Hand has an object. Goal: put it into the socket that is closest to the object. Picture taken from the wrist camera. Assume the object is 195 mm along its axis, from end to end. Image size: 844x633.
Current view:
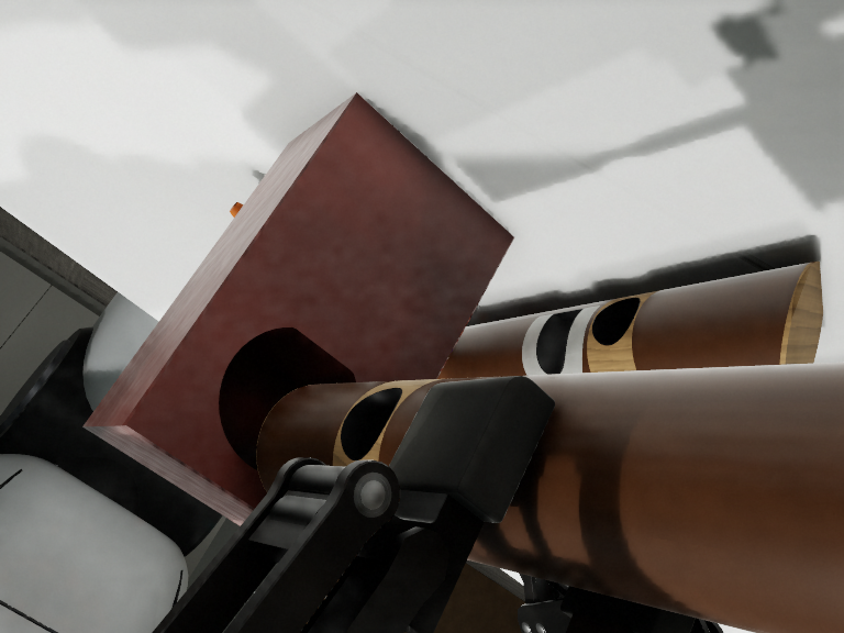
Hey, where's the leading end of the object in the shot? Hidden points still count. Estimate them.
(319, 451)
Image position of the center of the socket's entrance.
(291, 401)
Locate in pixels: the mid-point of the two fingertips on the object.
(581, 458)
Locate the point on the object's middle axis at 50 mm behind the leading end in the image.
(448, 464)
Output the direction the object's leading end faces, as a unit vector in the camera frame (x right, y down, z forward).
[-0.55, 0.08, 0.83]
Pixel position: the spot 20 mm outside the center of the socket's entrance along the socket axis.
(329, 399)
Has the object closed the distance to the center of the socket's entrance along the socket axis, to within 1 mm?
no
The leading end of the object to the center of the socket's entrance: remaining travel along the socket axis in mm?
4.9 mm
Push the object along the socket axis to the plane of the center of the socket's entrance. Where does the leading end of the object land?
(310, 450)
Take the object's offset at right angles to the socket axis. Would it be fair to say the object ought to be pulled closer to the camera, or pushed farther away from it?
pulled
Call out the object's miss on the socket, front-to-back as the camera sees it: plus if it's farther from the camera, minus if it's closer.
+4.6 mm
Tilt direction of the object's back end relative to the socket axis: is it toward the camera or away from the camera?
away
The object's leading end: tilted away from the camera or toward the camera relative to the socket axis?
toward
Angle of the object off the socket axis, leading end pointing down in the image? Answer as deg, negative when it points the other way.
-2
